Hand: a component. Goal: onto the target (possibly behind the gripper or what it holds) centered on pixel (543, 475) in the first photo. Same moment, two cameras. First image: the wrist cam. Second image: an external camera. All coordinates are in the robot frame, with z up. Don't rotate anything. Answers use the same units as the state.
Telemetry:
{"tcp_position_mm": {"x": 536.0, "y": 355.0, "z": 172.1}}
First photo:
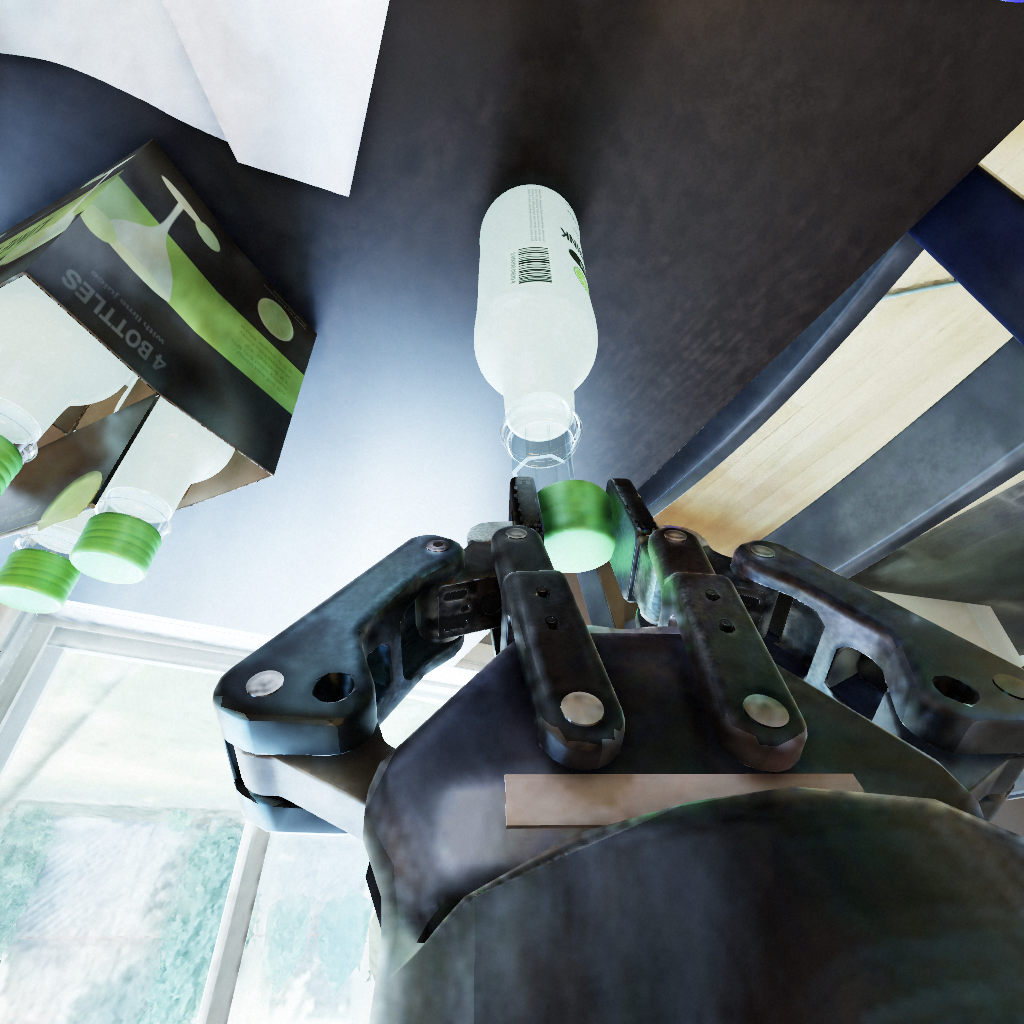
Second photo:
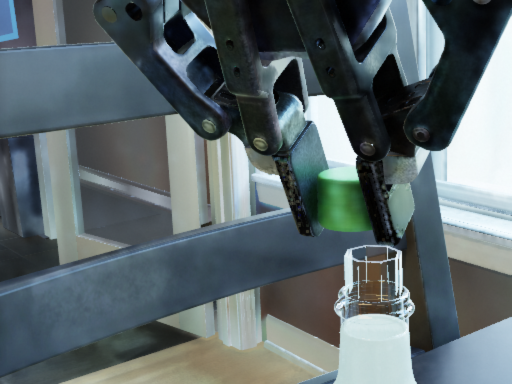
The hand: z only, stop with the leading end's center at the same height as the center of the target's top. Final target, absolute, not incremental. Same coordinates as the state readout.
{"x": 536.0, "y": 355.0, "z": 161.9}
